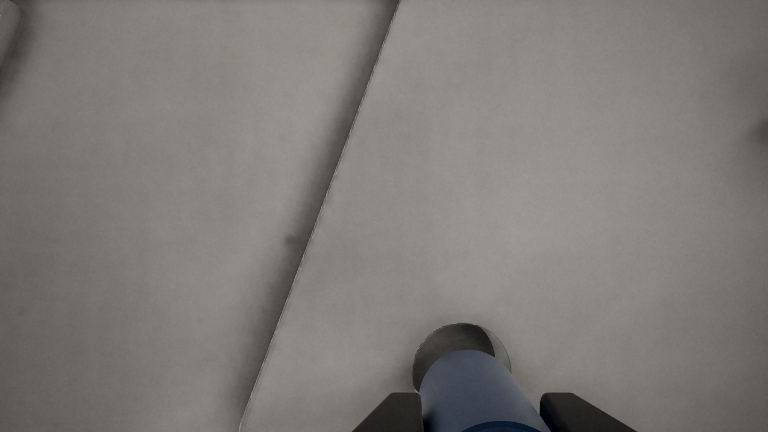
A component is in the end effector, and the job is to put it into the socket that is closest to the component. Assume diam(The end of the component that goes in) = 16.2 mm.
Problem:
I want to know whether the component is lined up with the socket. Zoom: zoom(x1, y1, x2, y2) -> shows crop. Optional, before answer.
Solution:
zoom(390, 222, 600, 432)
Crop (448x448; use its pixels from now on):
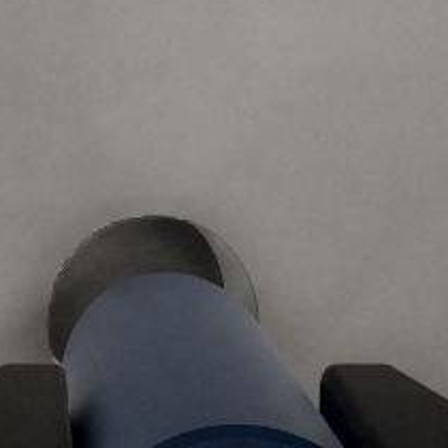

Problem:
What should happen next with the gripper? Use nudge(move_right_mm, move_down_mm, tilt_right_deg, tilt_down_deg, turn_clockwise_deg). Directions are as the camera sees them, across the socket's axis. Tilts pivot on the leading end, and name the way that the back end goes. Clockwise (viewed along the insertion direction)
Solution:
nudge(-0.3, -3.4, 5, -1, 0)
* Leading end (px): x=167, y=376
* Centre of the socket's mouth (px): x=153, y=322
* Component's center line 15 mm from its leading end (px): x=182, y=421
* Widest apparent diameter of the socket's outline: 214 px
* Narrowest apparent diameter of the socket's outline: 208 px

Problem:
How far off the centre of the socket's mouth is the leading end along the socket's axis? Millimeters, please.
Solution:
Unclear when looking along the axis: probably 1 to 16 mm. A look from the side would settle it.
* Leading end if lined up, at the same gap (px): x=163, y=332
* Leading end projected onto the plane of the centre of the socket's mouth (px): x=157, y=365
